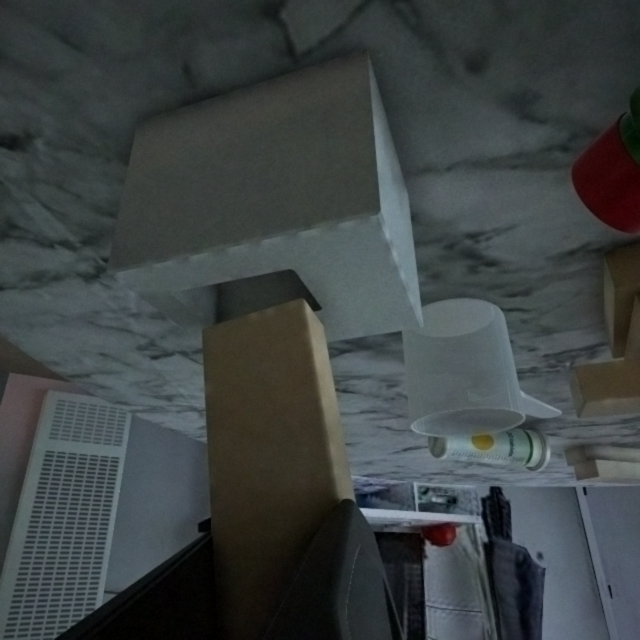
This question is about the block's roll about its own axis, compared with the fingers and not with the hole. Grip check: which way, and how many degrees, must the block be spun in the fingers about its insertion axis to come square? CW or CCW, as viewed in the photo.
CCW 2°

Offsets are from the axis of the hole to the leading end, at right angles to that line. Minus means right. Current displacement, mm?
-3.7 mm

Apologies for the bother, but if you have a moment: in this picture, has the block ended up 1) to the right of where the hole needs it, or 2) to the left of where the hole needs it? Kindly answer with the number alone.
1

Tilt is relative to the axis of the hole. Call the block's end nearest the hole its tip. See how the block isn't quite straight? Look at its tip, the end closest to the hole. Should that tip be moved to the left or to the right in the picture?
Right

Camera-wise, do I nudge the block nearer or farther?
nearer

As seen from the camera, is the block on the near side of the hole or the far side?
far

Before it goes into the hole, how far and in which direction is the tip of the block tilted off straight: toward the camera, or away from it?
4° away from the camera

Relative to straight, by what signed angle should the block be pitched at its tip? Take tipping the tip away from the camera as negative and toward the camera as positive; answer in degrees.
+4°
